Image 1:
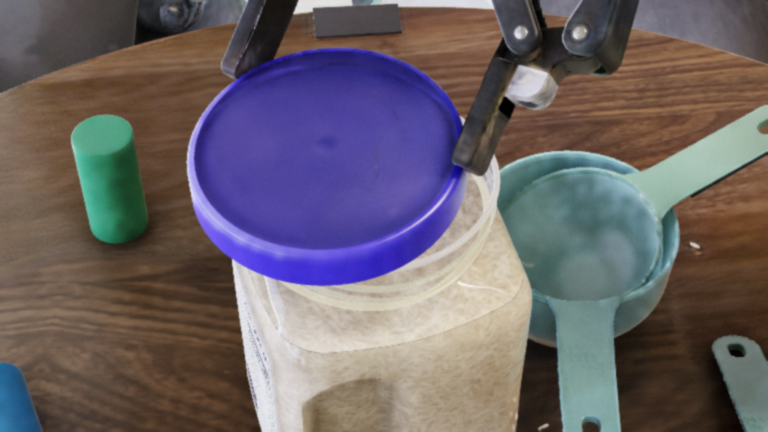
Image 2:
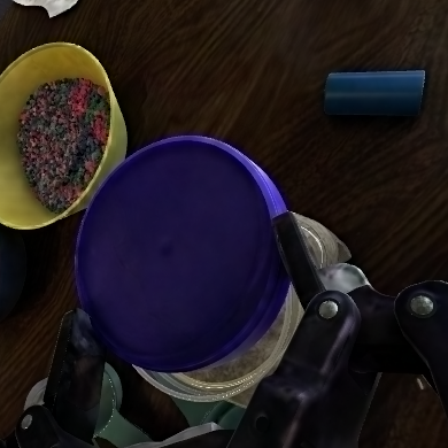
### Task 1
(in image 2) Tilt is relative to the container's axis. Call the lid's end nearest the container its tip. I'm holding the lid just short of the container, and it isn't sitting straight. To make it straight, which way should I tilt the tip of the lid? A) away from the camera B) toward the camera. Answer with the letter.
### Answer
A
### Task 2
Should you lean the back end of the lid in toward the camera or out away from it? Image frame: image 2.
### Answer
toward
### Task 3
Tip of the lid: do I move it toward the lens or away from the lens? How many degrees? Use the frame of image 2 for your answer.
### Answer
Away from the lens, 2°
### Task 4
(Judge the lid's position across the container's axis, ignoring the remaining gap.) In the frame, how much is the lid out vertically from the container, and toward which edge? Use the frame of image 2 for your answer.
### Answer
18 mm, toward the top edge
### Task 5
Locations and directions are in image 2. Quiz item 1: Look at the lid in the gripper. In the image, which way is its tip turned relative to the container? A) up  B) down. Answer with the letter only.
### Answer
B
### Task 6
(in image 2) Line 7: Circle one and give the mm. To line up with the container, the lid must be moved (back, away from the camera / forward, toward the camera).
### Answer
Back, away from the camera, 1 mm
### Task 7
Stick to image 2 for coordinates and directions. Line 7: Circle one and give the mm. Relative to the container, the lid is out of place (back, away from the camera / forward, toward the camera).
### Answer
Forward, toward the camera, 1 mm
